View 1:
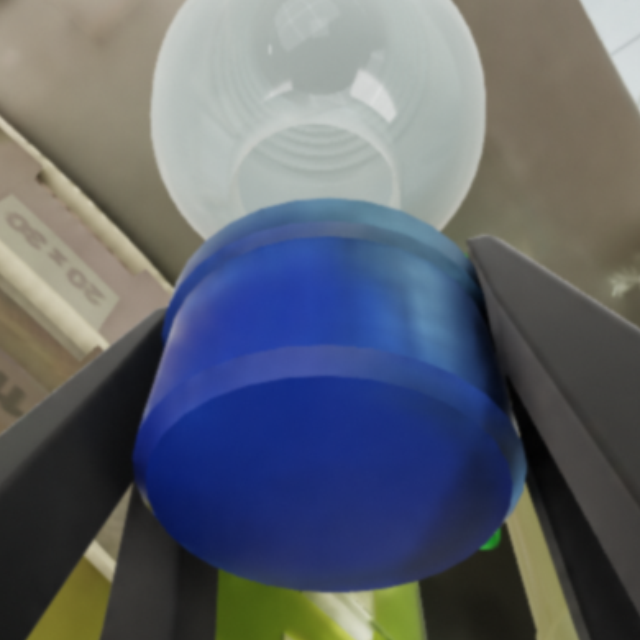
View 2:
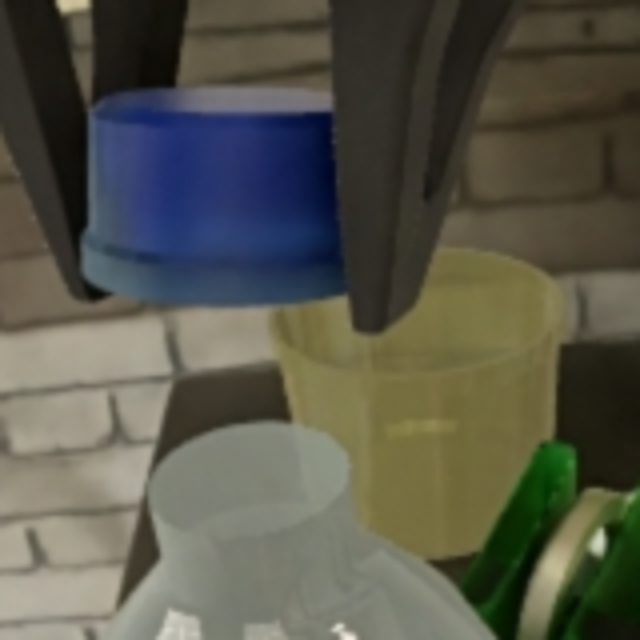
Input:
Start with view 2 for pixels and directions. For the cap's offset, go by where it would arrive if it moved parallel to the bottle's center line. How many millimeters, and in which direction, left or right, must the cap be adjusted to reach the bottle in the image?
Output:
2.2 mm, left
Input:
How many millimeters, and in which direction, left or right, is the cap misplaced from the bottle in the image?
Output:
2.2 mm, right
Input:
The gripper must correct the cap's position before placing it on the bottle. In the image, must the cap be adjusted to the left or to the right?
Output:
To the left
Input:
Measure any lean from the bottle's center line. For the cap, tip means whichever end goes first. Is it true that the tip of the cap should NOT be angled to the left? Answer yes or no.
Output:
yes
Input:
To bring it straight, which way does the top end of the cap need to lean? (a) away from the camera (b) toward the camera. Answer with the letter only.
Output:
b
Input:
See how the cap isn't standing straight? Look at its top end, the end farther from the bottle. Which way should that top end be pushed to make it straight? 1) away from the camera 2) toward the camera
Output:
2
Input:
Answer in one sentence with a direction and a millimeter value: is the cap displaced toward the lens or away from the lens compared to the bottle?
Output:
It is displaced 4.9 mm away from the lens.
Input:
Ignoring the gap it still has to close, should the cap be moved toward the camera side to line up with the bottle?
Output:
Yes
